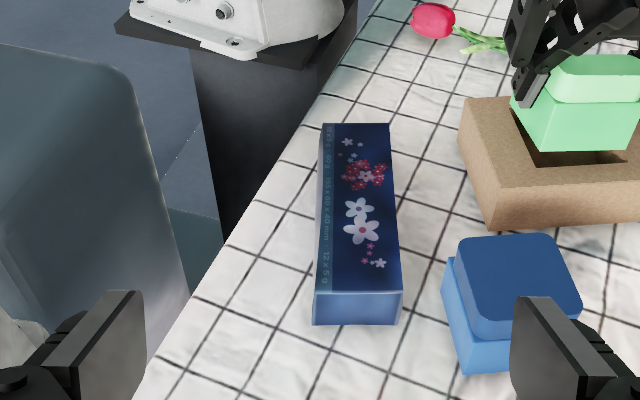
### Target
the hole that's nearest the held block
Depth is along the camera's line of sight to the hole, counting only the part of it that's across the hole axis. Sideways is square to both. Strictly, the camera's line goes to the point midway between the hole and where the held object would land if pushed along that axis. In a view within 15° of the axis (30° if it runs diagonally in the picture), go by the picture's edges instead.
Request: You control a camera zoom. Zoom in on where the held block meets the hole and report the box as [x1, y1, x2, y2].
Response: [430, 0, 640, 210]
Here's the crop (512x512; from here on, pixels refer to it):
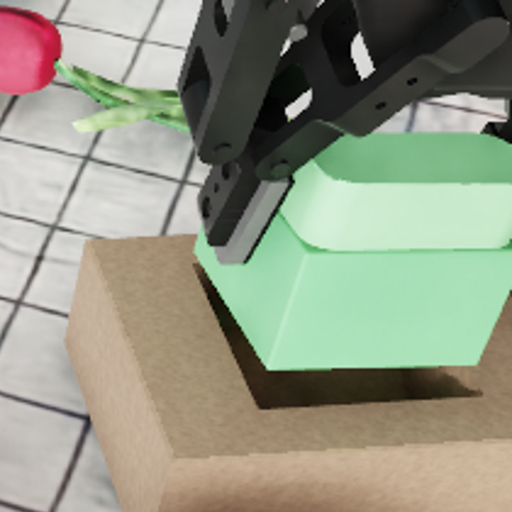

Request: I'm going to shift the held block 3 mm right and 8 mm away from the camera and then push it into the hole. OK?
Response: Not yet. Swing the held block's top 7° toward the camera, pivoting on its lower end. Then make that move, and push it straight in.

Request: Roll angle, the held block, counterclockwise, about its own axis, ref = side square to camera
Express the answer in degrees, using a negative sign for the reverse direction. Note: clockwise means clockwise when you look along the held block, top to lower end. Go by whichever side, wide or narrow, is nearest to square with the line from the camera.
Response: 32
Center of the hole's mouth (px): (331, 326)
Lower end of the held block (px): (328, 306)
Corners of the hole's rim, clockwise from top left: (191, 263), (397, 251), (484, 396), (258, 409)
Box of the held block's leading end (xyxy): [192, 248, 478, 370]
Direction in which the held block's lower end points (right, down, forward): [-0.05, 0.76, 0.65]
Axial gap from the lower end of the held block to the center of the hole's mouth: 13 mm
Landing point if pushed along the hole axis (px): (316, 338)
